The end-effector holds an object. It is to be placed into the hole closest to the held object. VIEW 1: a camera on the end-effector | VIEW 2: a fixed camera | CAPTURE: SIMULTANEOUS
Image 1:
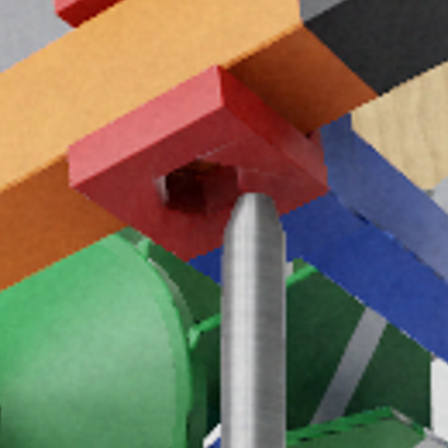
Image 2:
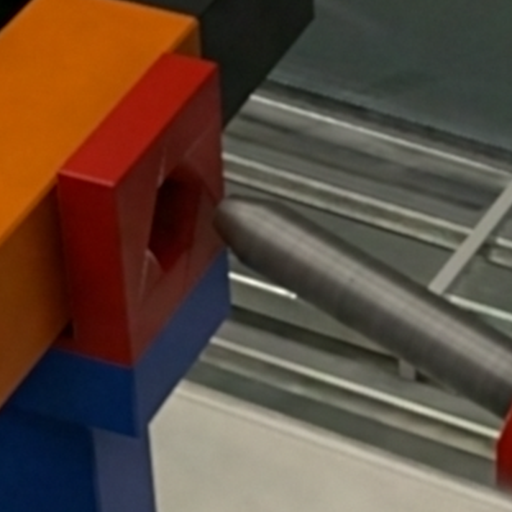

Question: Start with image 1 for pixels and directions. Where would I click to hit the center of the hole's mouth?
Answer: (201, 190)
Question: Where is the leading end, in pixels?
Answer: (254, 197)
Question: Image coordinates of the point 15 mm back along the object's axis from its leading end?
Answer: (253, 350)
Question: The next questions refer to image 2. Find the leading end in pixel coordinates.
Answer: (222, 210)
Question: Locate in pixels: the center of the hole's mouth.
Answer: (175, 214)
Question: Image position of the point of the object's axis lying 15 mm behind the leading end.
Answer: (370, 297)
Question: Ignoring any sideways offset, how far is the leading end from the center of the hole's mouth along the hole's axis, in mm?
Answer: 1.9 mm
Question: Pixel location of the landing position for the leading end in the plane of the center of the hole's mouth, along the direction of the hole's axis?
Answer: (201, 204)
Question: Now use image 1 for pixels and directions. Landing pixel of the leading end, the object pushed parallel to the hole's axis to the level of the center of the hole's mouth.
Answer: (252, 180)
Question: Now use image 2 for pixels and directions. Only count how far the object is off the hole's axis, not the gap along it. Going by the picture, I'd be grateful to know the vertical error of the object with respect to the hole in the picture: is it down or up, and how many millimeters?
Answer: Up, 1.3 mm
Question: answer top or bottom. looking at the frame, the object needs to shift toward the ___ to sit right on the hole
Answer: bottom
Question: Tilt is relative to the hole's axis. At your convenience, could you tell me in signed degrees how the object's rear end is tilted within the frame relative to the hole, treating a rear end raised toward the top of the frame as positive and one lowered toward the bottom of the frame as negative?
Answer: -14.9°
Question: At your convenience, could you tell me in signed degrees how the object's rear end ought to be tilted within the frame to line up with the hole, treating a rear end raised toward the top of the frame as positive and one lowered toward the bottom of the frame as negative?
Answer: +14.9°
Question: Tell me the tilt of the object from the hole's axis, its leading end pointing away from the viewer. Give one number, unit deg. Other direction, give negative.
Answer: 5.8
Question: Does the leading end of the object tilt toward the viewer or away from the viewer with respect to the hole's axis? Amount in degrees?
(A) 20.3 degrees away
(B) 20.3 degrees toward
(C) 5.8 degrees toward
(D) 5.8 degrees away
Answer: D
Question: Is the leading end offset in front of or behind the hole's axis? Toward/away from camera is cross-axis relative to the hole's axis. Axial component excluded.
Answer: behind
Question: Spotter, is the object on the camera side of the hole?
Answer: No
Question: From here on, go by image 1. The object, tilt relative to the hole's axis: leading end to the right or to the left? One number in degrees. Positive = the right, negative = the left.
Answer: 8.0
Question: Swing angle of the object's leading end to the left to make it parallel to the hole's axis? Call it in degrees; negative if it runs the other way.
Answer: 8.0
